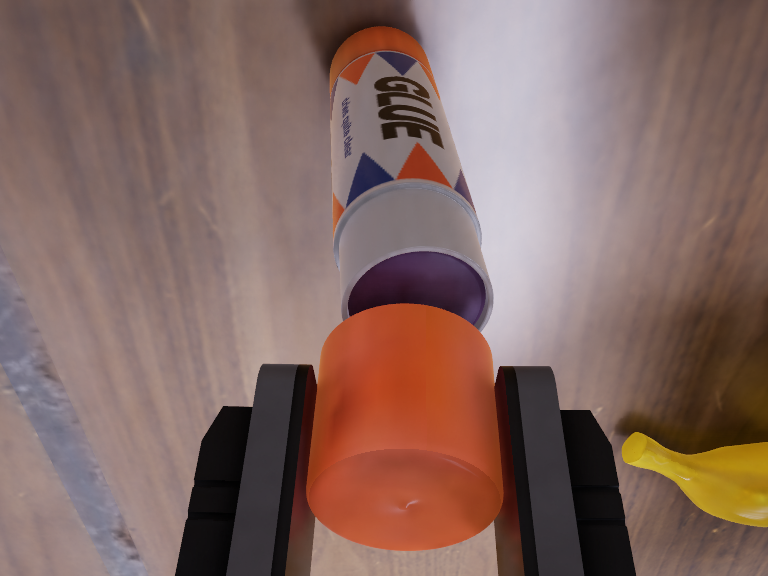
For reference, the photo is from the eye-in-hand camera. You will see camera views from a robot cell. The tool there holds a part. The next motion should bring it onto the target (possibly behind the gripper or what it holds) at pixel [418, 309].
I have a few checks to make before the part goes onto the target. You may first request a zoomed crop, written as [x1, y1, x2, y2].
[220, 156, 640, 576]
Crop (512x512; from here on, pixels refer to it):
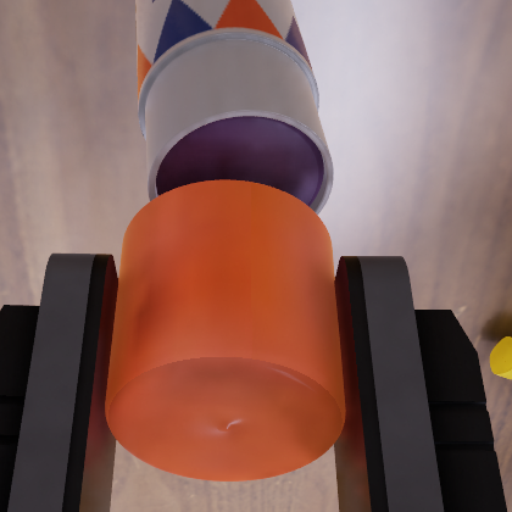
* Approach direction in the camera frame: [-0.07, -0.63, 0.77]
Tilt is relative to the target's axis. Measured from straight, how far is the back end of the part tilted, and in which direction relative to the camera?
3°, away from the camera
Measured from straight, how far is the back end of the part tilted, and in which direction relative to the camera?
3°, away from the camera
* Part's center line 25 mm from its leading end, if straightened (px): (248, 421)
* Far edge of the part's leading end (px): (237, 318)
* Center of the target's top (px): (241, 186)
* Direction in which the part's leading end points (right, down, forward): [0.03, -0.68, 0.74]
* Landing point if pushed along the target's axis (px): (221, 216)
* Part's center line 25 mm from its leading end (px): (224, 429)
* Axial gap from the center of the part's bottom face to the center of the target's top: 7 mm
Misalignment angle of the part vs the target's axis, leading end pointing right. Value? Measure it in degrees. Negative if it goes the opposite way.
6
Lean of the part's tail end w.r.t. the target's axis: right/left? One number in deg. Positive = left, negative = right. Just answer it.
6
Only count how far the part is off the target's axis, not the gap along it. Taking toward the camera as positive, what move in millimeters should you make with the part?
5 mm
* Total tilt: 7°
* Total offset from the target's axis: 6 mm
